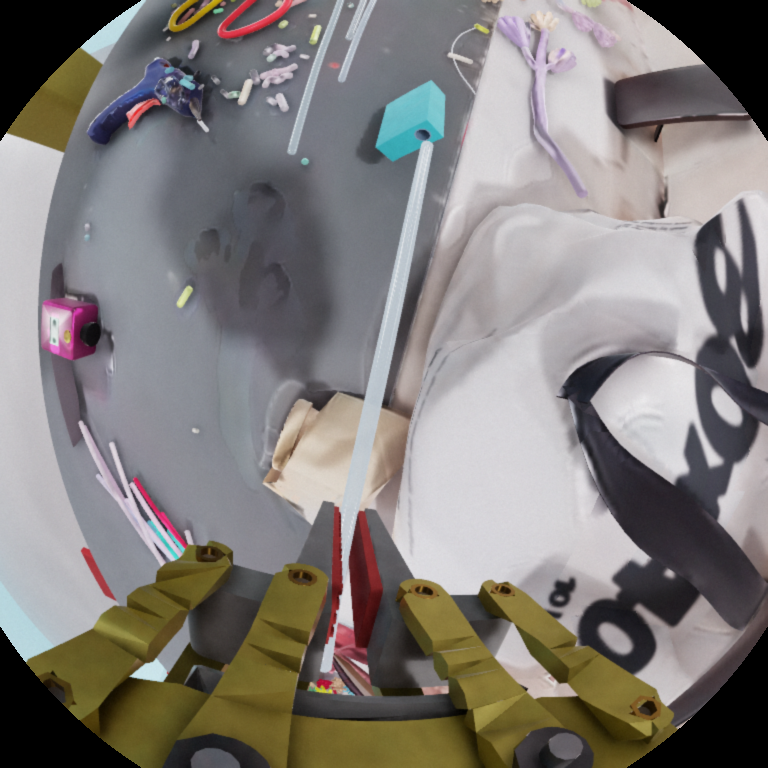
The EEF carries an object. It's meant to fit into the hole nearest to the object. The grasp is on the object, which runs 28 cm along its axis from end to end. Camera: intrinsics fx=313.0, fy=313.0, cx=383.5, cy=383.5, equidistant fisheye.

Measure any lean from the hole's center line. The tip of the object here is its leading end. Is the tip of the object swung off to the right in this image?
Yes.
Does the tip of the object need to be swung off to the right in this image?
No.
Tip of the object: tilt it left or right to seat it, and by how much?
Left by 3°
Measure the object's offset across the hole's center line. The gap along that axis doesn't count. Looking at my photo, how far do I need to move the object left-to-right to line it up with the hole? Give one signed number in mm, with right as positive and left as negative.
-3.3 mm
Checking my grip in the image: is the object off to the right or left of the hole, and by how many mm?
Right, 3.3 mm
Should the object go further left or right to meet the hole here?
left
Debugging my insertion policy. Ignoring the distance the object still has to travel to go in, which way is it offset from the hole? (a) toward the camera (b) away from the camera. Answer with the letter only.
b
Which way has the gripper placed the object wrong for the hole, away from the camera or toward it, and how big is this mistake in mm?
Away from the camera, 5.2 mm.
